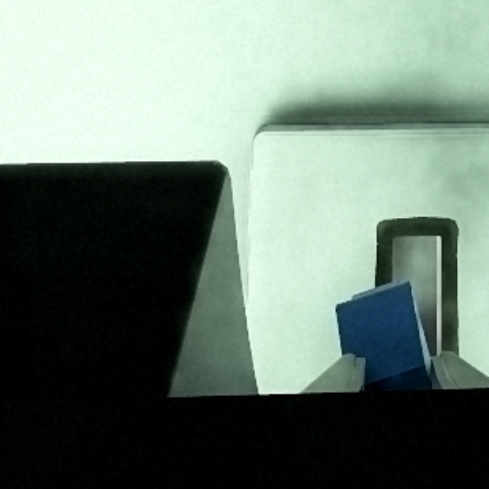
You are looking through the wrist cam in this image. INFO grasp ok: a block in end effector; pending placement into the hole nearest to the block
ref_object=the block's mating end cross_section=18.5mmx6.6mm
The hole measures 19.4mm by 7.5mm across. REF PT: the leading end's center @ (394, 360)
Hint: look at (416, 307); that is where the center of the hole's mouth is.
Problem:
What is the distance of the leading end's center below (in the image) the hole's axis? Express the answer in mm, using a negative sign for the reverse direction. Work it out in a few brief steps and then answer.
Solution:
Leading end at (394, 360), hole at (416, 307)
Gap along the axis ≈ 20.1 mm
Pushed straight in, it lands at (389, 324)
Its miss has a component of 17.3 px down in the image
Scale that way ≈ 7.44 px/mm
Offset = 17.3 / 7.44 = 2.3 mm
So: 2.3
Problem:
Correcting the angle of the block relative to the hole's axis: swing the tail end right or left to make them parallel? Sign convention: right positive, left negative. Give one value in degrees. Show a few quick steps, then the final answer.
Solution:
Leading end at (394, 360)
10 mm back along its center line: (395, 382)
If it were straight, that would be at (397, 382)
The difference has a component of 1.9 px left
At about 8.15 px/mm, that's 1.9 / 8.15 = 0.2 mm
Its tail end leans asin(0.2 / 10) = 1° that way, so its leading end points right
So: 1
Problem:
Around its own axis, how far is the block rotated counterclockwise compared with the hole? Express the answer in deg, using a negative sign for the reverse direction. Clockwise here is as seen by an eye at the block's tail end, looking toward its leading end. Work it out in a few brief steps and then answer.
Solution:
Across its leading end, its midline runs from (370, 369) to (419, 352)
Matched to the hole, that would run from (369, 361) to (420, 360)
So it's rolled about 16° counterclockwise
So: 16
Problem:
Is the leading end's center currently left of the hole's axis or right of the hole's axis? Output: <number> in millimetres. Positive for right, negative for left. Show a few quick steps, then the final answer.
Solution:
Leading end at (394, 360), hole at (416, 307)
Gap along the axis ≈ 20.1 mm
Pushed straight in, it lands at (389, 324)
Its miss has a component of 26.7 px left
Scale that way ≈ 6.83 px/mm
Offset = 26.7 / 6.83 = 3.9 mm
So: -3.9
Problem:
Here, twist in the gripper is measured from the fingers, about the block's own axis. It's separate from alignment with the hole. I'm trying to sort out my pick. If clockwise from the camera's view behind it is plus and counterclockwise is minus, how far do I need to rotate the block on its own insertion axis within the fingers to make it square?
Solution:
16°
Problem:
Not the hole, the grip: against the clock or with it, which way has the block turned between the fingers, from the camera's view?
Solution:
against
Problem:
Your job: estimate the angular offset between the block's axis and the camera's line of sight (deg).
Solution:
14°
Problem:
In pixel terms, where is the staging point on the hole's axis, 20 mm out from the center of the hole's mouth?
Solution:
(424, 340)
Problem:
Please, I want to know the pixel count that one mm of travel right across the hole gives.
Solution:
6.8
